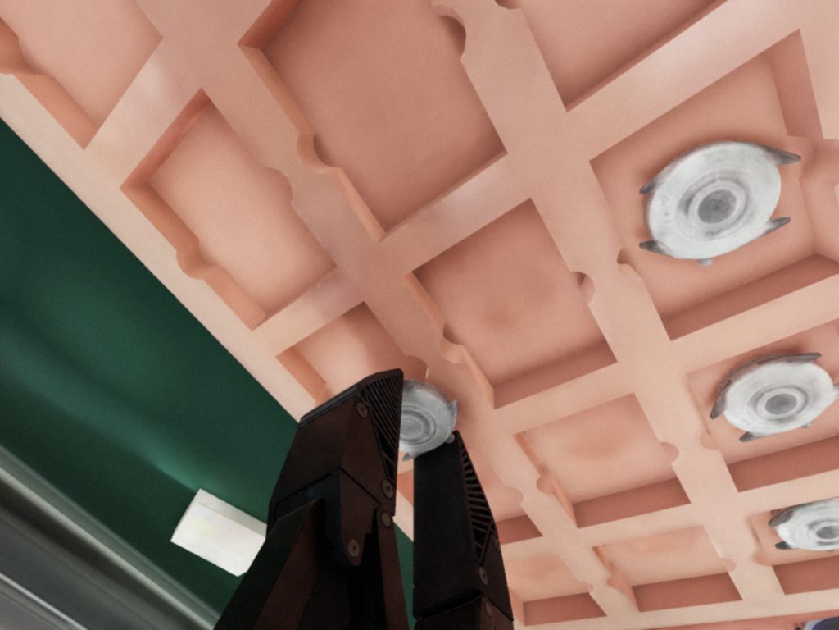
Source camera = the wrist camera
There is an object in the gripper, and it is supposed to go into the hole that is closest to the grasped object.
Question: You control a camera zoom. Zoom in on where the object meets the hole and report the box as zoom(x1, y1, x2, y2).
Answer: zoom(150, 110, 670, 630)
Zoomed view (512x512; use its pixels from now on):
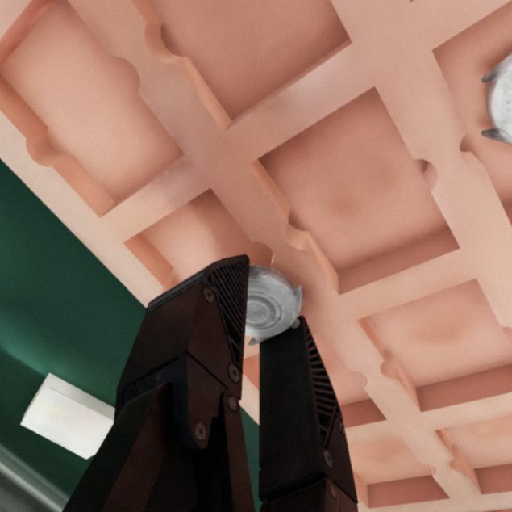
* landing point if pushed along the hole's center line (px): [260, 283]
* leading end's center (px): [257, 296]
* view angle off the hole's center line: 43 degrees
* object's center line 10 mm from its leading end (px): [254, 311]
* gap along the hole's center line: 10 mm
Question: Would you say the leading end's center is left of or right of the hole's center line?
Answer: right
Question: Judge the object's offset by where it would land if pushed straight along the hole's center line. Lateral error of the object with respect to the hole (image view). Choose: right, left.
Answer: Right
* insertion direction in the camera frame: [0.14, -0.48, 0.87]
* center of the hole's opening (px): [213, 274]
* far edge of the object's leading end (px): [246, 323]
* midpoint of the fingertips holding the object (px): [255, 297]
